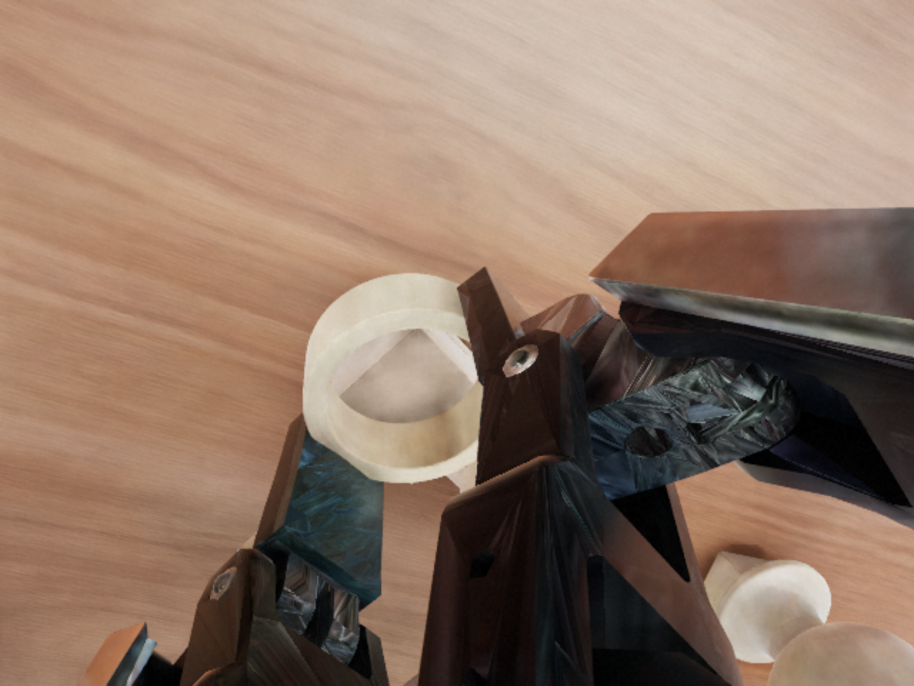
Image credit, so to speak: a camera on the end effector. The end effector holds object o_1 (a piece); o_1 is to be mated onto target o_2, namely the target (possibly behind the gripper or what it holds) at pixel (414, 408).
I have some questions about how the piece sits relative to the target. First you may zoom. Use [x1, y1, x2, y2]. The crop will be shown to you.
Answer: [200, 80, 680, 560]
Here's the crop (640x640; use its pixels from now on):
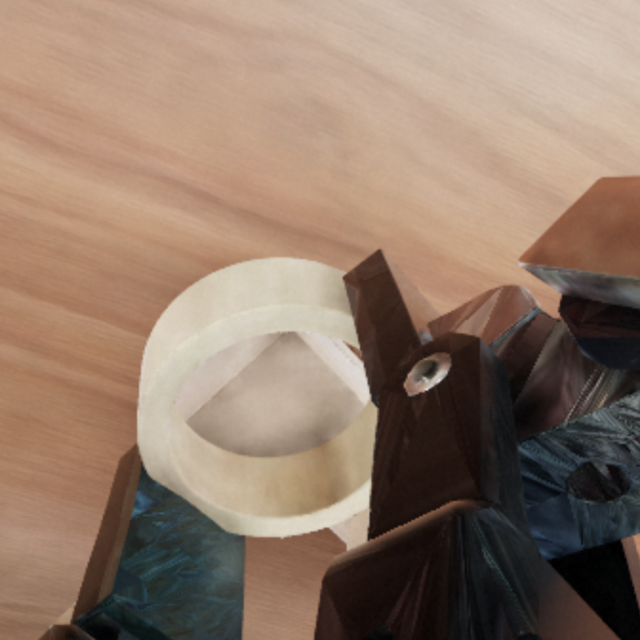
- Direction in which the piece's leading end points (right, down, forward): [-0.17, -0.52, 0.84]
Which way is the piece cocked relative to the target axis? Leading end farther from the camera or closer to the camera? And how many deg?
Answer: 14.1° closer
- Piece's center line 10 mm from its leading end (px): (281, 410)
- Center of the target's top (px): (285, 438)
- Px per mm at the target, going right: 5.9
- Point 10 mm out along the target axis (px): (290, 463)
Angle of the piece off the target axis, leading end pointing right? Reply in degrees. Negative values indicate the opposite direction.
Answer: -0.2
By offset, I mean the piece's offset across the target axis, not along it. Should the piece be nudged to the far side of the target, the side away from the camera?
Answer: Yes
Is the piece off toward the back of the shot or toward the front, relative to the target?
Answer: Toward the front
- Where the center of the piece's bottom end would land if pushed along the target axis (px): (272, 358)
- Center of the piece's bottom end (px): (275, 373)
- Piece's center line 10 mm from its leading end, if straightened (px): (279, 396)
